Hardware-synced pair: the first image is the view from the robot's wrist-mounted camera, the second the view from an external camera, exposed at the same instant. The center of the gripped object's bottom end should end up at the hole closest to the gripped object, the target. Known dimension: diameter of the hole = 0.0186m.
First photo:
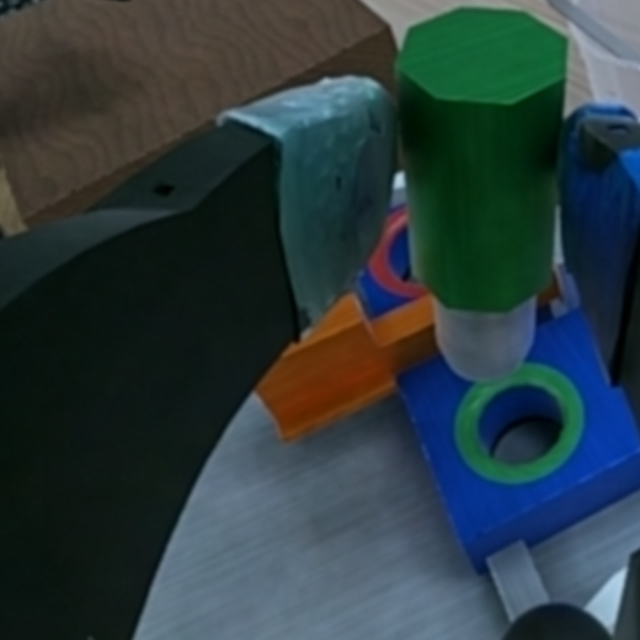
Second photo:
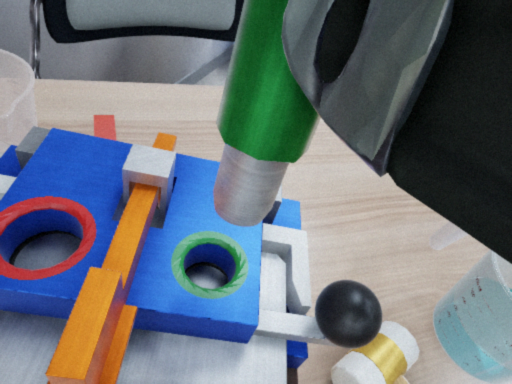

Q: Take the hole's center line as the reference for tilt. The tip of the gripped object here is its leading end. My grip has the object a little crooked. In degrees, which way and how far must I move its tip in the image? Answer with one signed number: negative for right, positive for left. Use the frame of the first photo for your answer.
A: -12°
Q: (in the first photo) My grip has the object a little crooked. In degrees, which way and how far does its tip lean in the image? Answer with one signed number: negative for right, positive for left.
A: 12°
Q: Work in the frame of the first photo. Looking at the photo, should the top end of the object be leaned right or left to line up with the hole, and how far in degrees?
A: Left, 12°
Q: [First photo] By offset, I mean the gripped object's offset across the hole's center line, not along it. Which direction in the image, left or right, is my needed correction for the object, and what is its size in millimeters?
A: Right, 1 mm
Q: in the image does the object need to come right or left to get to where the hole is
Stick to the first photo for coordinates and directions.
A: right
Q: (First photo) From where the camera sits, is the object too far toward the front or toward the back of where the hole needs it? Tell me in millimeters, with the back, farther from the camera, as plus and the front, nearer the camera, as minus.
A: -4 mm
